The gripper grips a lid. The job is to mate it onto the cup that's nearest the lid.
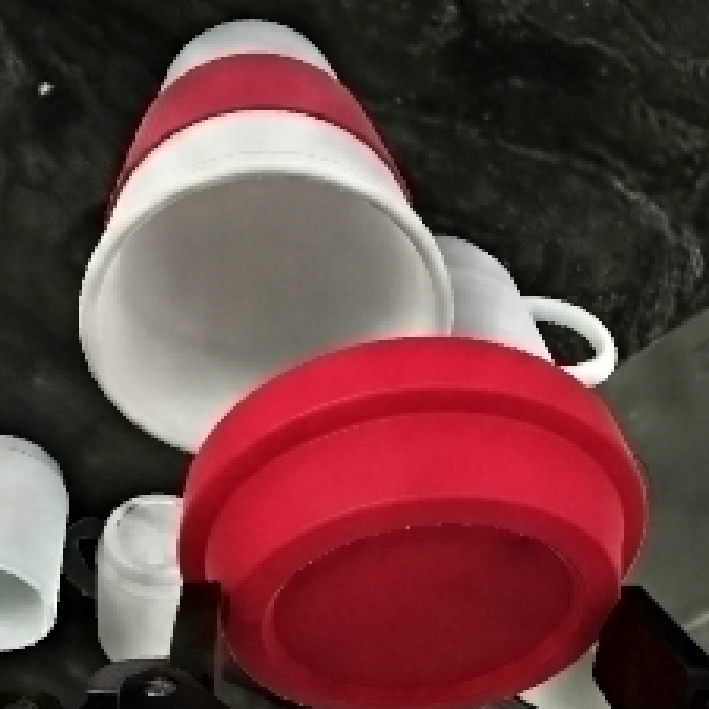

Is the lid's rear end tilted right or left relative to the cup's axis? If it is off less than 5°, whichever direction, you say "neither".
neither
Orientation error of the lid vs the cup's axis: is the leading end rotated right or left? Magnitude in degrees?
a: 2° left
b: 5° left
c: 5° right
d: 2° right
d
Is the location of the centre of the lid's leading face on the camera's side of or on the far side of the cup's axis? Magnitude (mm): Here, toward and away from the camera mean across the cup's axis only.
15.9 mm to the far side
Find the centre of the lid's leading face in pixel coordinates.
[409, 511]
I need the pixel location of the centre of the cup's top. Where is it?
[267, 334]
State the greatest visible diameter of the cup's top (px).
375
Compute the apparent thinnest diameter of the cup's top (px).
302
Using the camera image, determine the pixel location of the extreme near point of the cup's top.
[231, 166]
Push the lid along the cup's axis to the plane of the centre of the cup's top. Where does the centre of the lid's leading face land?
[379, 370]
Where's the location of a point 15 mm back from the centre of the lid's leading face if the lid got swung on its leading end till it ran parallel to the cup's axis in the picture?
[420, 567]
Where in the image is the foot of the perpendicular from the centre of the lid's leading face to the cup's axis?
[277, 476]
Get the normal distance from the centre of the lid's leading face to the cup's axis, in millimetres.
30.2
